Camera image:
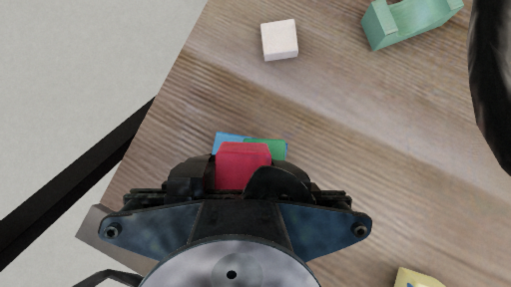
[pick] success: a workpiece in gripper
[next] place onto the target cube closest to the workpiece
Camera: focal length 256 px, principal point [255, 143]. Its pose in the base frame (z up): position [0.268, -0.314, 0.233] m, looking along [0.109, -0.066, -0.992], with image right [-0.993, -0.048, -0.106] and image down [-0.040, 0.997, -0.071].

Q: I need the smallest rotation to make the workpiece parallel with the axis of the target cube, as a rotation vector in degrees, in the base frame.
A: [15, 9, 0]
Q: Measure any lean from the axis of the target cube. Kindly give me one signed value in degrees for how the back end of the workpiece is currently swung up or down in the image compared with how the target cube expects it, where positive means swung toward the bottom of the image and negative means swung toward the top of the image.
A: +15.2°
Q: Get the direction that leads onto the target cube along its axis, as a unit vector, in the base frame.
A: [0.00, 0.00, -1.00]
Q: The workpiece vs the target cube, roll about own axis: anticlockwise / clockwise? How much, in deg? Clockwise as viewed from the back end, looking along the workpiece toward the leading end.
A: clockwise, 1.5 degrees
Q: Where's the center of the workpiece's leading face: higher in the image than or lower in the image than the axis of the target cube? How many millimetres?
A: lower, 3.1 mm
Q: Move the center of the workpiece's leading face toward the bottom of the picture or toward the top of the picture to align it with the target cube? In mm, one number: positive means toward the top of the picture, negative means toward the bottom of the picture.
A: 3.1
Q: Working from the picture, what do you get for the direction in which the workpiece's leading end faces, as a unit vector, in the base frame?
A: [0.16, -0.25, -0.95]
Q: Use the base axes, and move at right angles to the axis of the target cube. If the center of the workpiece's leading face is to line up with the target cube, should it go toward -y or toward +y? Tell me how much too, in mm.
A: -y, 3.7 mm
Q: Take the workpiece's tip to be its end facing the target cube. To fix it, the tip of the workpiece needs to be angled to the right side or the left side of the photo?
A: It needs to be angled to the right side.
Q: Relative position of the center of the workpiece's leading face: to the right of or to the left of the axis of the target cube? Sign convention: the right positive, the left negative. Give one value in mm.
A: -12.4
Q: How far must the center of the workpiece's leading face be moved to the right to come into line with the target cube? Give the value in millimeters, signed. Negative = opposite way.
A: 12.4
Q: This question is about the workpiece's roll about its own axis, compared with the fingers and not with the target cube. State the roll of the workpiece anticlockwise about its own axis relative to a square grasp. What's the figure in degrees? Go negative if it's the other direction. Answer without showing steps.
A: -1.9
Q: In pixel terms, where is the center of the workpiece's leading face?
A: [242, 164]
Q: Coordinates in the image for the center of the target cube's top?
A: [263, 160]
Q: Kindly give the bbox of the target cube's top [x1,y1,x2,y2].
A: [240, 137, 286, 183]
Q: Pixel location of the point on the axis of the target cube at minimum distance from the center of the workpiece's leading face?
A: [261, 160]
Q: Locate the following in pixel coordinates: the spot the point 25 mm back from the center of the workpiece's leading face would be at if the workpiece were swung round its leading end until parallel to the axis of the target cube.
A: [235, 165]
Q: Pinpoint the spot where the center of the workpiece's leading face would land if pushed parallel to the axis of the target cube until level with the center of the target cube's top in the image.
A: [244, 164]
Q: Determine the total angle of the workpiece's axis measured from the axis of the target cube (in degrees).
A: 17.5 degrees
